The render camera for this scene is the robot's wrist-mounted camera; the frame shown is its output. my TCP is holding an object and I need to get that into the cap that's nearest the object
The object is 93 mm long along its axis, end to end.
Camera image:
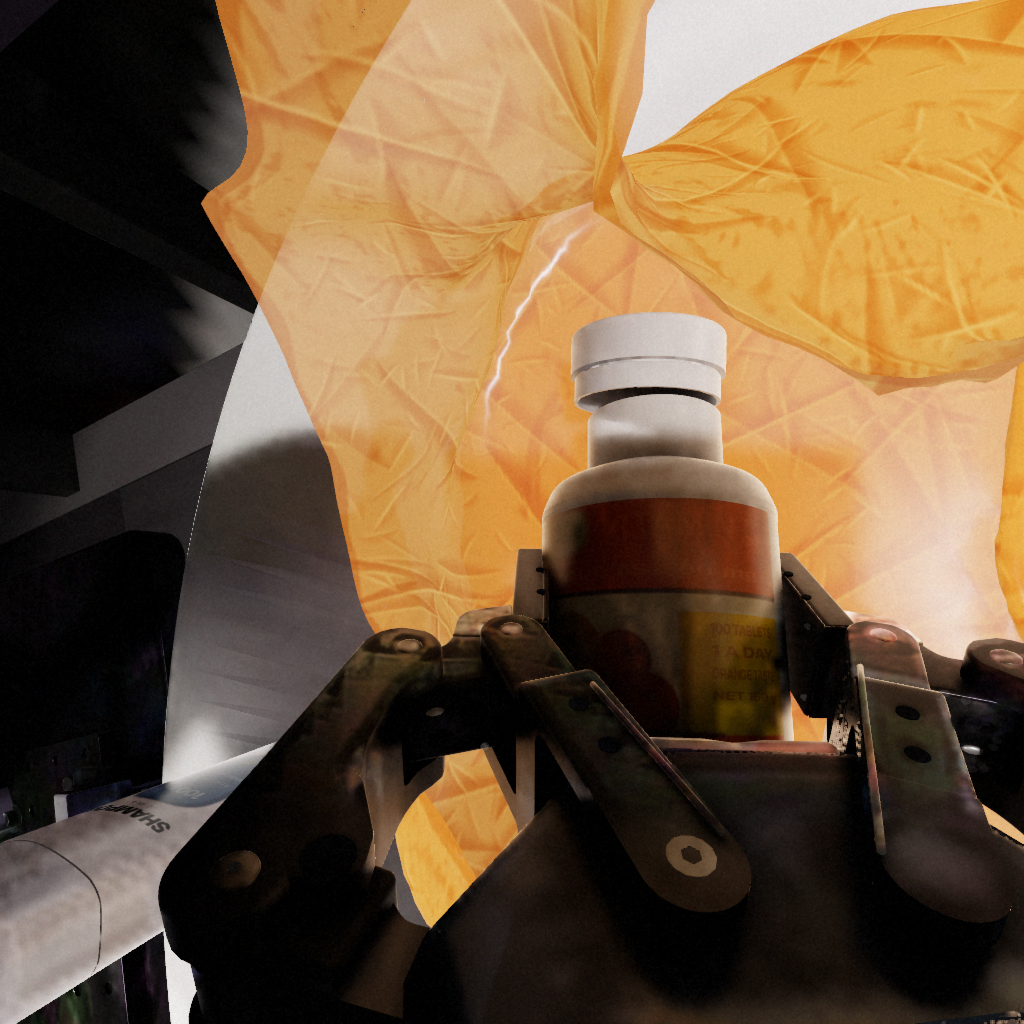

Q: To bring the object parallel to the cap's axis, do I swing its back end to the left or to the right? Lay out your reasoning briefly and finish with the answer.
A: Leading end at [652, 422]
50 mm back along its center line: [658, 621]
If it were straight, that would be at [648, 621]
The difference has a component of 8.8 px to the right
At about 4.26 px/mm, that's 8.8 / 4.26 = 2.1 mm
Its back end leans asin(2.1 / 50) = 2° that way, so its leading end points to the left
Answer: Left

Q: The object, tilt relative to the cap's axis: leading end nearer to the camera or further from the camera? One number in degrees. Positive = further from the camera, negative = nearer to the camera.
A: +12

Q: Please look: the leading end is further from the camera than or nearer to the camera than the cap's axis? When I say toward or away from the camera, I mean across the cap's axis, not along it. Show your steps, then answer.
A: Leading end at [652, 422], cap at [645, 403]
Gap along the axis ≈ 5.8 mm
Pushed straight in, it lands at [653, 399]
Its miss has a component of 3.9 px nearer to the camera
Scale that way ≈ 0.86 px/mm
Offset = 3.9 / 0.86 = 4.5 mm
Answer: Nearer

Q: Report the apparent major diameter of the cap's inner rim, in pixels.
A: 139

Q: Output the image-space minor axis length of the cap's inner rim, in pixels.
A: 30

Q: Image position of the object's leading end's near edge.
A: [653, 394]

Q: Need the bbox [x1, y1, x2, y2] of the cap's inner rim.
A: [578, 387, 717, 417]

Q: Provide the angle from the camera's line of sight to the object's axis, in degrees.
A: 67

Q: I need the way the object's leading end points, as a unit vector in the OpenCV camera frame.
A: [0.03, -0.96, 0.27]

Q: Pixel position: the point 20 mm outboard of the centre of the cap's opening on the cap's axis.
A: [644, 480]

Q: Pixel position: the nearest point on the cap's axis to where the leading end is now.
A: [645, 425]
